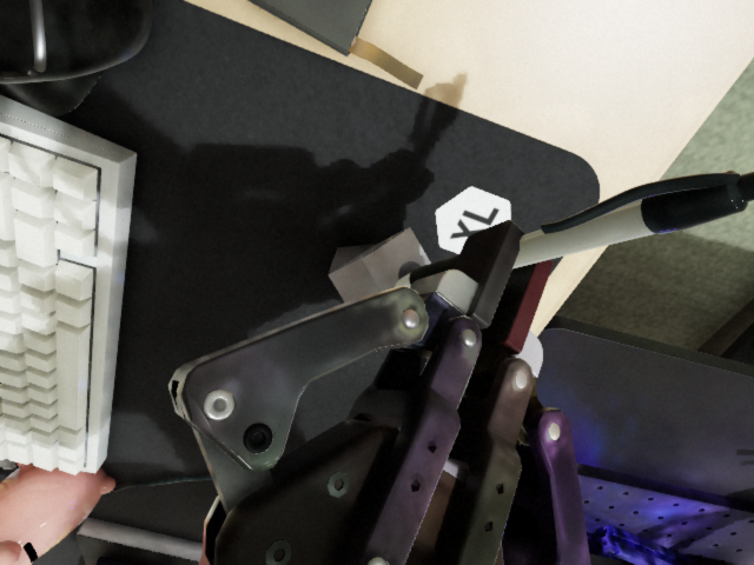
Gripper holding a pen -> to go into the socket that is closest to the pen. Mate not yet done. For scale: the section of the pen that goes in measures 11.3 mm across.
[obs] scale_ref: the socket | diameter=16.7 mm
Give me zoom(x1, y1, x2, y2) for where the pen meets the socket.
zoom(320, 230, 440, 350)
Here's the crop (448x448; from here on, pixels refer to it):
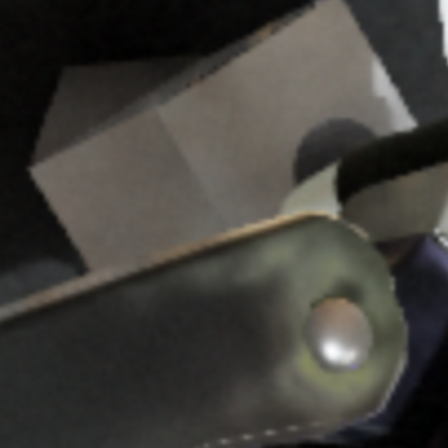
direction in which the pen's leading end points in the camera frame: [-0.49, 0.16, 0.85]
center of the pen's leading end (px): (293, 210)

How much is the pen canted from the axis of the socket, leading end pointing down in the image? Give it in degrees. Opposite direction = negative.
-1

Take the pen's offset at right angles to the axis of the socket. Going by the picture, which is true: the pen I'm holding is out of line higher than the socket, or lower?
lower

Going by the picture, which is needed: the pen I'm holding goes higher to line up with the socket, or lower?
higher
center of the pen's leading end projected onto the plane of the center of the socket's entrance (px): (284, 213)
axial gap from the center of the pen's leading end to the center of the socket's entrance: 0.002 m
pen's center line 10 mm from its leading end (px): (337, 198)

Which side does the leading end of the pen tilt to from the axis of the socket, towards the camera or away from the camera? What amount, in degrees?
away, 1 degree

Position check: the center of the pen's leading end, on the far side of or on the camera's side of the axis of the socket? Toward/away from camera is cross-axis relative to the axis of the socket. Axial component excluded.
camera's side
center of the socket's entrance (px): (347, 179)
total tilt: 2 degrees
